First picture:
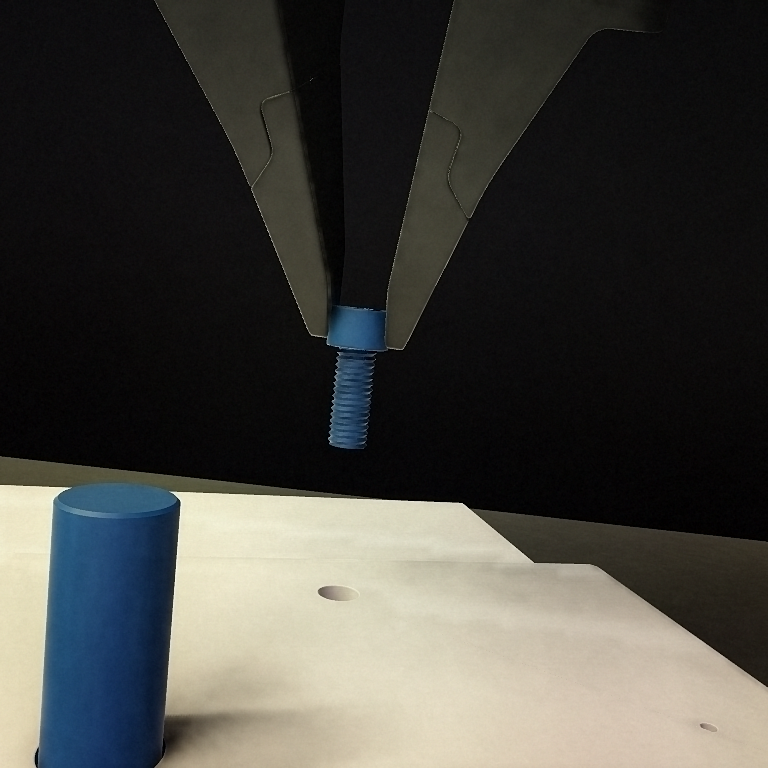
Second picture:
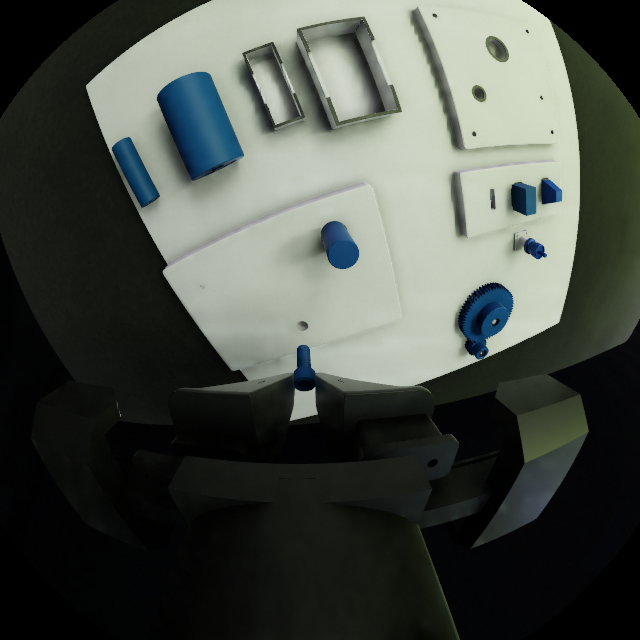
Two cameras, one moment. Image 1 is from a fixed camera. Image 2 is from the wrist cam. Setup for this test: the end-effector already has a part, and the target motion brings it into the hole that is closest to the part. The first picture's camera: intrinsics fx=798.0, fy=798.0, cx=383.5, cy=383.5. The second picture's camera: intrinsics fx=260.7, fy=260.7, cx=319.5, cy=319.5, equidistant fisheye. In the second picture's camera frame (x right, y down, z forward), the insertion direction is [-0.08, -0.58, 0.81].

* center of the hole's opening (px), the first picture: (338, 592)
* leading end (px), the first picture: (347, 444)
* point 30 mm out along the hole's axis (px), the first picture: (351, 460)
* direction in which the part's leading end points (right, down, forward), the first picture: [-0.11, 0.99, 0.10]
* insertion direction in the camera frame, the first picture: [-0.10, 0.99, 0.10]
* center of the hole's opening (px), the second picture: (301, 326)
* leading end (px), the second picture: (303, 349)
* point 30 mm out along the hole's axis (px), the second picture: (303, 353)
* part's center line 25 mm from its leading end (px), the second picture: (304, 379)
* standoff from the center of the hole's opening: 35 mm
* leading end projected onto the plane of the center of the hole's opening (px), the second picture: (301, 317)
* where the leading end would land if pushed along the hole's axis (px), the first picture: (331, 605)

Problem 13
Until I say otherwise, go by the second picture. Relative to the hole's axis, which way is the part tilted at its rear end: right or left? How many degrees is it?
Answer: 0°

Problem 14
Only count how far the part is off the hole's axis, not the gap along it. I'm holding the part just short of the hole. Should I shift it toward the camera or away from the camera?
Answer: I should shift it away from the camera.

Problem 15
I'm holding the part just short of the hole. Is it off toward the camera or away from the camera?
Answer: It's off toward the camera.

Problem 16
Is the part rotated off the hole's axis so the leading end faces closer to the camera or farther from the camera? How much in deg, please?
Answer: closer, 1°

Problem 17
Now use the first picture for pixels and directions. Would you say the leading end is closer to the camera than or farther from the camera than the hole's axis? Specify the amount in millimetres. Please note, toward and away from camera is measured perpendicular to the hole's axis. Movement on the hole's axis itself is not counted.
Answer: closer, 8 mm

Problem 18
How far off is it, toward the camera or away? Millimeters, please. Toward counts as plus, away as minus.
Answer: +8 mm
